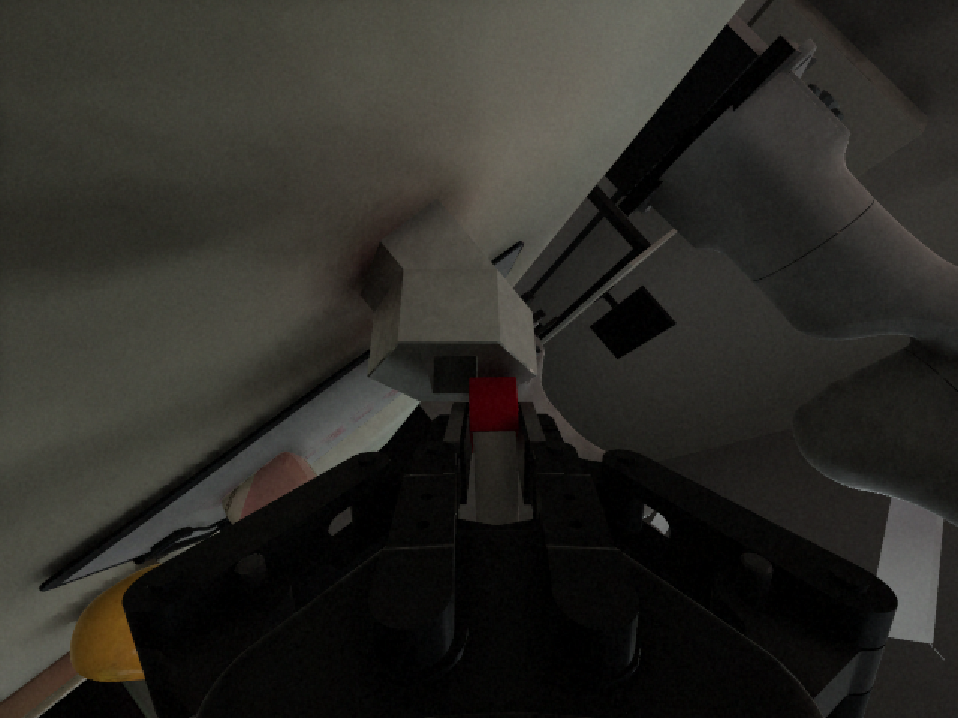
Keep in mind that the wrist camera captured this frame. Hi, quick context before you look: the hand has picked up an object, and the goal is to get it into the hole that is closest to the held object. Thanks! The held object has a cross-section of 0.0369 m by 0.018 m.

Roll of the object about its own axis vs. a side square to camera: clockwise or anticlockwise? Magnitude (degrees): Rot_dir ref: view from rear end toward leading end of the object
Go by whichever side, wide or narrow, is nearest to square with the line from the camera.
Clockwise, 2°
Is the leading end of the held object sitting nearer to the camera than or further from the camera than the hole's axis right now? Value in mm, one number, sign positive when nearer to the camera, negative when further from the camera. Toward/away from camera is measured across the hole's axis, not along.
-11.8
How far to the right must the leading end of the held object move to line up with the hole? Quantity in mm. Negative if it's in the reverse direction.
-15.5
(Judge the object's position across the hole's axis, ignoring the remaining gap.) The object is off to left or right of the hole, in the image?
Right
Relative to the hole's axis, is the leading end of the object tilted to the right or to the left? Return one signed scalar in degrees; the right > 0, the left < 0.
0
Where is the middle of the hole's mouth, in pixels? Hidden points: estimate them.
(452, 377)
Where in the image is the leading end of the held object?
(491, 394)
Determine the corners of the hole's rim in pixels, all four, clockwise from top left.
(423, 356), (477, 355), (476, 393), (432, 394)
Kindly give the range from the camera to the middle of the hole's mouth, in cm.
15.7 cm
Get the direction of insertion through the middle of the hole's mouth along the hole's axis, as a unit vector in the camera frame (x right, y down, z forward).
[-0.02, -0.90, 0.43]
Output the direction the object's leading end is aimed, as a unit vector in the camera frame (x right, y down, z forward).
[-0.02, -0.90, 0.43]
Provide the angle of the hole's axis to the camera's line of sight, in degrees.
67°
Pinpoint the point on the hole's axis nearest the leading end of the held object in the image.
(452, 384)
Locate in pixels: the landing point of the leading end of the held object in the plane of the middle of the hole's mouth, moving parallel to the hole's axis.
(491, 387)
